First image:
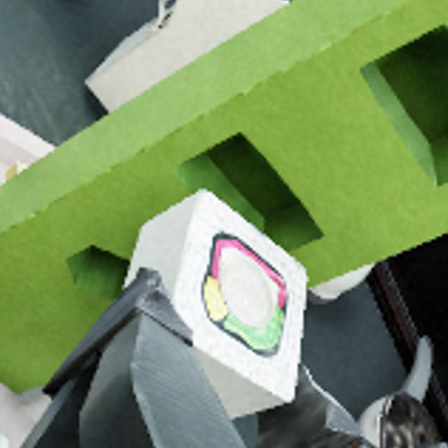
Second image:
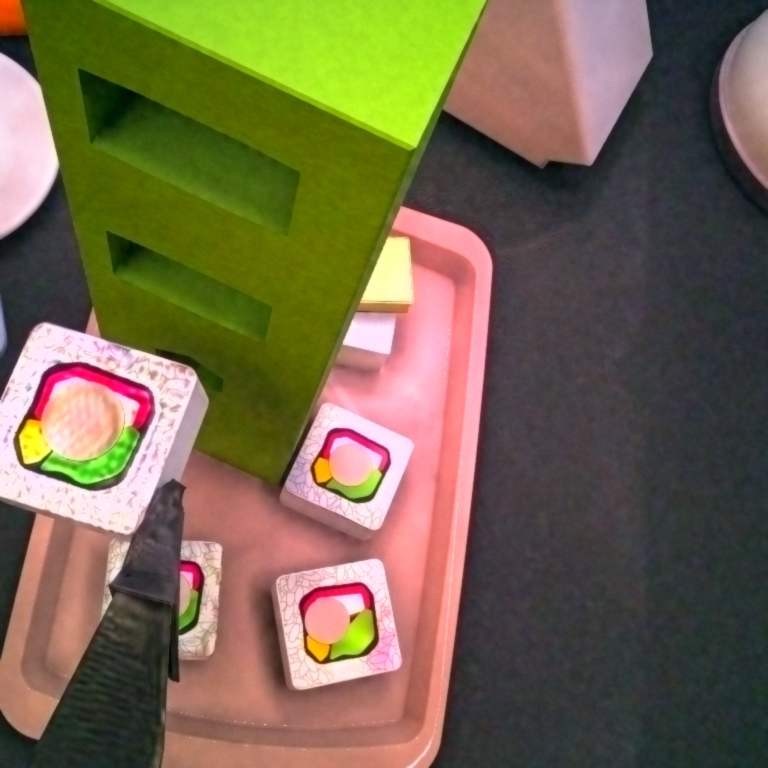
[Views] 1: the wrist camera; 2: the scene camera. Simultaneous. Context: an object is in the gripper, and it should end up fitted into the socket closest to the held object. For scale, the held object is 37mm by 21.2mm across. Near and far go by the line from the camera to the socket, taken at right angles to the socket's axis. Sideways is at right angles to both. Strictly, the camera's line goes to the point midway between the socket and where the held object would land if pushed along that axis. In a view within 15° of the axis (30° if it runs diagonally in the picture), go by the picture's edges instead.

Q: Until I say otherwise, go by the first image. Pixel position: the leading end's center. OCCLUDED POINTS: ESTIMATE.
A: (227, 245)
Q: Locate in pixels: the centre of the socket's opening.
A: (250, 203)
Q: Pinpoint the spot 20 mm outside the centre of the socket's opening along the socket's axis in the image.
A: (240, 254)
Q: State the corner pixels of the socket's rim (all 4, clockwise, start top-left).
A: (168, 170), (242, 130), (327, 235), (255, 266)
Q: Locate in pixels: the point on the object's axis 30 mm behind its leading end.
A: (206, 351)
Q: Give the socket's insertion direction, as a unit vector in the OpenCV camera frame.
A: [0.18, -0.63, 0.75]
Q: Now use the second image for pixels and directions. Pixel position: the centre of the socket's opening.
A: (189, 290)
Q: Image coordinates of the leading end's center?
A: (128, 357)
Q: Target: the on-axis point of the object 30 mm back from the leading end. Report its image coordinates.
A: (76, 485)
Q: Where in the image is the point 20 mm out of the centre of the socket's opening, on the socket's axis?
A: (149, 363)
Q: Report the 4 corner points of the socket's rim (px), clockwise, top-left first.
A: (105, 228), (272, 305), (264, 345), (113, 275)
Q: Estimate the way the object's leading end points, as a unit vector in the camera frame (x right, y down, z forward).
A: [0.29, -0.91, 0.28]
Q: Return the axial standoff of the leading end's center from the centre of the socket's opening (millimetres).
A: 20.7 mm
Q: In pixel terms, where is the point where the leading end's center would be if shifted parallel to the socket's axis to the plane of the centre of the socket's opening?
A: (170, 282)
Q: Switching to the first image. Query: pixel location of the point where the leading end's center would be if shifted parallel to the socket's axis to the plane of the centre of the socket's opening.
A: (238, 191)
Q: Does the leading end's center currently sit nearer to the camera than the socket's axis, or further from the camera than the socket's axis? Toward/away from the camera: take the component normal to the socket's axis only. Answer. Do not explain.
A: Nearer
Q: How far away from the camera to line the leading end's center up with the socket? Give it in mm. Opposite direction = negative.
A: 3.1
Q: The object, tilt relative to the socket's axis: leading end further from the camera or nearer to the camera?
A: Nearer
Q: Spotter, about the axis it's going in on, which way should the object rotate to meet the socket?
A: Clockwise
